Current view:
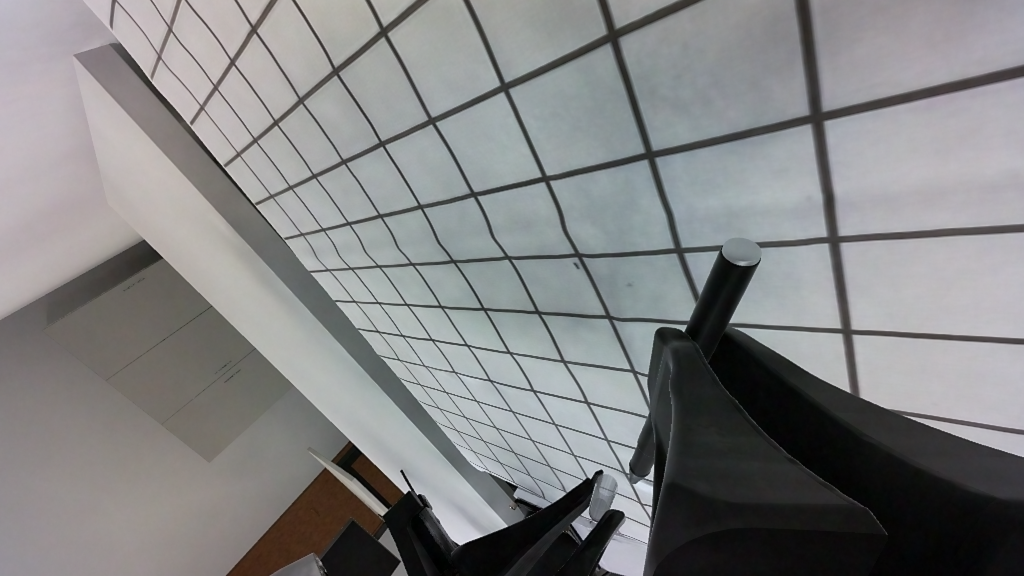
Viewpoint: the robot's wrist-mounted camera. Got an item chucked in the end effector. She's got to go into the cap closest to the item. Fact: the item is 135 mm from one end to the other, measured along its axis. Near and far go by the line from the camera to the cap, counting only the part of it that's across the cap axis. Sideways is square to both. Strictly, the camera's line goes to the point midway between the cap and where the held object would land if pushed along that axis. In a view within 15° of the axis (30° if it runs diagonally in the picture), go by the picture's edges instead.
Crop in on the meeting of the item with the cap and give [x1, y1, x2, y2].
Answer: [560, 410, 680, 530]
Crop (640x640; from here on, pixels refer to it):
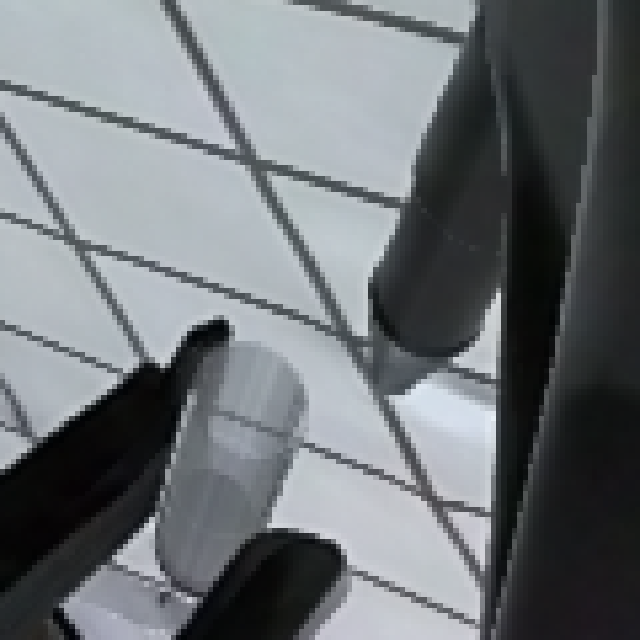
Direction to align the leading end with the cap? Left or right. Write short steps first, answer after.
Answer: Leading end at (391, 375), cap at (250, 401)
Gap along the axis ≈ 6.8 mm
Pushed straight in, it lands at (378, 403)
Its miss has a component of 121.1 px right
Scale that way ≈ 12.97 px/mm
Offset = 121.1 / 12.97 = 9.3 mm
=> left
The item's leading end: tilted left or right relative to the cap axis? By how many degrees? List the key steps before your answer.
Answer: Leading end at (391, 375)
30 mm back along its center line: (461, 225)
If it were straight, that would be at (457, 230)
The difference has a component of 2.2 px right
At about 15.23 px/mm, that's 2.2 / 15.23 = 0.1 mm
Its rear end leans asin(0.1 / 30) = 0° that way
=> 0°
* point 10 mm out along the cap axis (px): (264, 359)
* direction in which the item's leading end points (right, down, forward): [0.04, 0.68, 0.73]
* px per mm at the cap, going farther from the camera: 11.8
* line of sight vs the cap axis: 20°
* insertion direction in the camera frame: [0.05, 0.67, 0.74]
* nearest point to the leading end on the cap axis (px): (259, 373)
